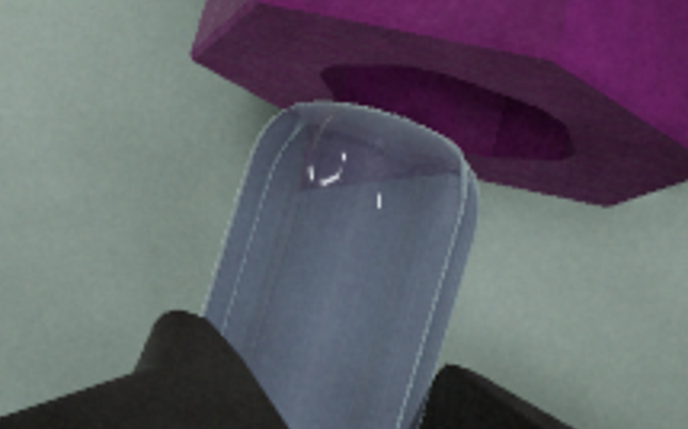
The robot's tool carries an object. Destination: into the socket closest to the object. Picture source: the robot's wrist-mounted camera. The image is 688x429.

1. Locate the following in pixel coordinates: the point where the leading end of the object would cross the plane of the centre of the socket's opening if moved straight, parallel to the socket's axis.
(388, 107)
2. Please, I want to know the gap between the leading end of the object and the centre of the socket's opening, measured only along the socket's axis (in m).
0.001 m
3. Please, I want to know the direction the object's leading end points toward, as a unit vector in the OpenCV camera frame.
[0.28, -0.94, 0.18]
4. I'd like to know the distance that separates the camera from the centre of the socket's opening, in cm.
17.3 cm
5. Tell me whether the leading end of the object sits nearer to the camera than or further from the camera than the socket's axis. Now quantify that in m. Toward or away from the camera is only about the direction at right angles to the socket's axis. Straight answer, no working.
further, 0.003 m
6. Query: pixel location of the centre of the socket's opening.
(448, 113)
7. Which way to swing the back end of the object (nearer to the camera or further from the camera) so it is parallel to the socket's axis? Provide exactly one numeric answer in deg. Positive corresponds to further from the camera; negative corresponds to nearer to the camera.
-1
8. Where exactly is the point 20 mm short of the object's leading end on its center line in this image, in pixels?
(312, 363)
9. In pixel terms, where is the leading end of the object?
(384, 121)
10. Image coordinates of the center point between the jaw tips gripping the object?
(290, 408)
